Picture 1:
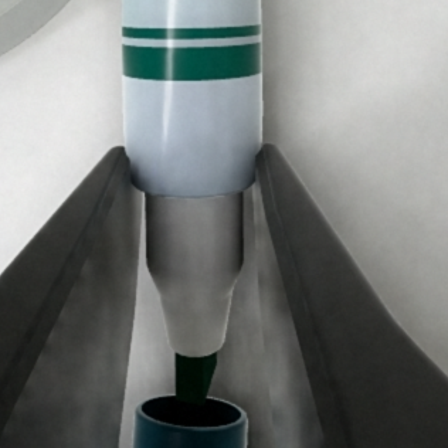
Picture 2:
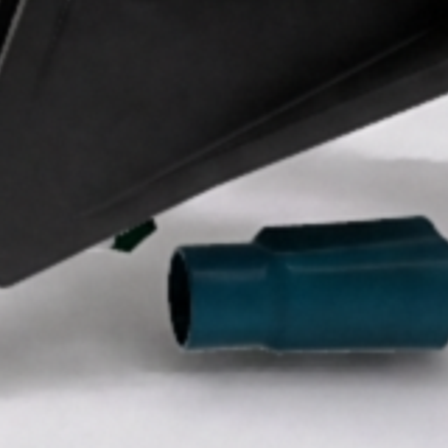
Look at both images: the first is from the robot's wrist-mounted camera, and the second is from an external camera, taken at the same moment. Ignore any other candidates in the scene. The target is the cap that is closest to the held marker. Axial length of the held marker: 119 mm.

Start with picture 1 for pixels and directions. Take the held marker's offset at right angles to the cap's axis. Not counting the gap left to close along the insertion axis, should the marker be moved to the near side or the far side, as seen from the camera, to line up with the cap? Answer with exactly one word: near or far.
far

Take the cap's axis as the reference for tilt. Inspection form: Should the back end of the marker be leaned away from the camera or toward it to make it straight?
The back end should be leaned 16° away from the camera.

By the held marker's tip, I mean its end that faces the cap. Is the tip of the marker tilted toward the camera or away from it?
away

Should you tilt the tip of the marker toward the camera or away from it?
toward

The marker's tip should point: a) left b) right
a

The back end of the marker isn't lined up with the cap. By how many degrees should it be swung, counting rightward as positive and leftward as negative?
+4°

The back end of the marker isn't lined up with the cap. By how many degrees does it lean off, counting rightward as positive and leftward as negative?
-4°
